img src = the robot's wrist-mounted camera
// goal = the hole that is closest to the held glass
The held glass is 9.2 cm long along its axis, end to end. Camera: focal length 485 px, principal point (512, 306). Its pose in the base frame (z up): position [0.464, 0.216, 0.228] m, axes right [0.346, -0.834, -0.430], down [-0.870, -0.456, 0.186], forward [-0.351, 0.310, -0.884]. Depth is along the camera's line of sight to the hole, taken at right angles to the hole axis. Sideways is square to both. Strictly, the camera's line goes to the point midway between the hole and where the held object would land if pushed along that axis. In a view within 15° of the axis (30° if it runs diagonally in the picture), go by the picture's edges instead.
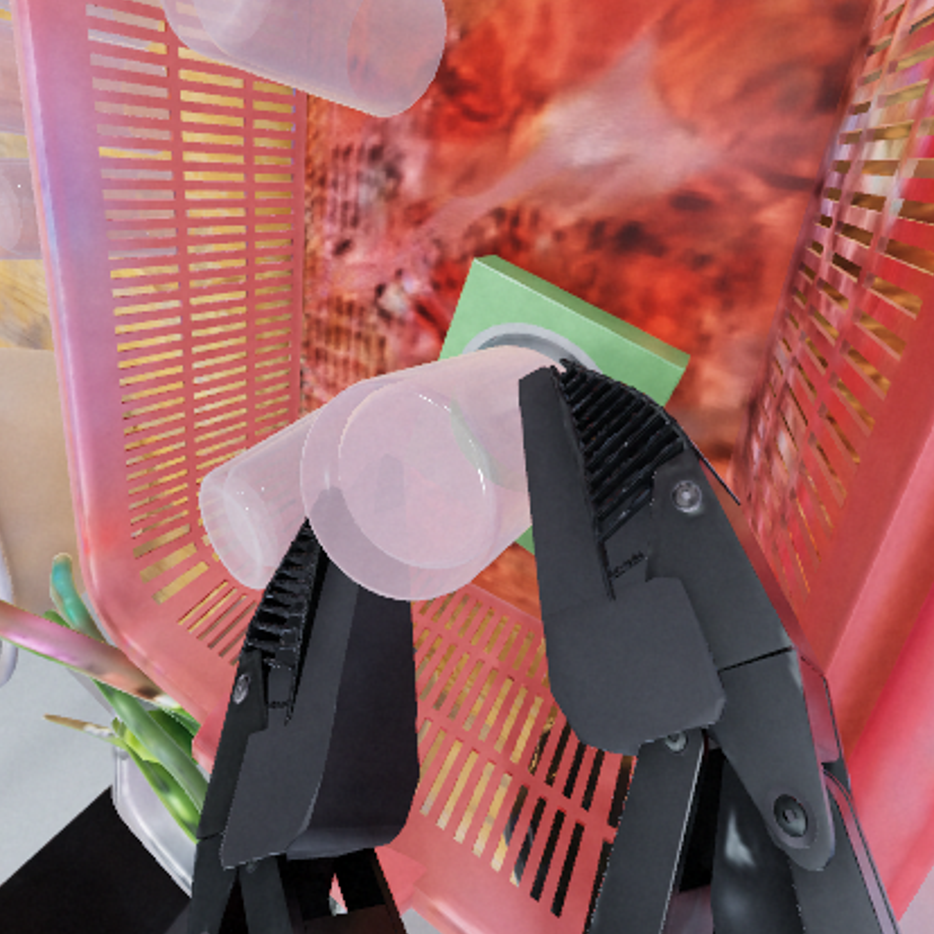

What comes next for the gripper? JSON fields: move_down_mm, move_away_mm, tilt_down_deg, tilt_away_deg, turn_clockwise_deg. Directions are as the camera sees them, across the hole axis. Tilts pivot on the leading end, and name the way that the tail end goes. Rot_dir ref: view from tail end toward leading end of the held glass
{"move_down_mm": -0.6, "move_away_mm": 0.5, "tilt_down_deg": 6, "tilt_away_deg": 14, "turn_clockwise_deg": 0}

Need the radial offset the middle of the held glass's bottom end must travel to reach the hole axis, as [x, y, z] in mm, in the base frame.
[-0.2, 0.8, 0.0]

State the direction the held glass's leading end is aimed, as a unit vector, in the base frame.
[-0.26, -0.01, -0.96]

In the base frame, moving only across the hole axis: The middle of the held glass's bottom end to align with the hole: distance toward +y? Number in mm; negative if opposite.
0.8

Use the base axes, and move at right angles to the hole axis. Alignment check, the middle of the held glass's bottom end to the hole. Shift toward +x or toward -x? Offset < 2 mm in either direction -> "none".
none

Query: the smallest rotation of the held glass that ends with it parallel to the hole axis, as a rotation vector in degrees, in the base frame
[1, -15, 0]

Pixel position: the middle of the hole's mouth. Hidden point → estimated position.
(531, 404)

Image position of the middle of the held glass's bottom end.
(517, 420)

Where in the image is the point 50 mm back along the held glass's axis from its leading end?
(464, 447)

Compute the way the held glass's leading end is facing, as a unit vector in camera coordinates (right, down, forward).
[0.34, 0.06, 0.94]

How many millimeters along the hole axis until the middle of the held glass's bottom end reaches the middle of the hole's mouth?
16.8 mm

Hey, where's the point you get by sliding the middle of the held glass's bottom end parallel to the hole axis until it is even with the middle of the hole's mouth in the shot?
(533, 405)
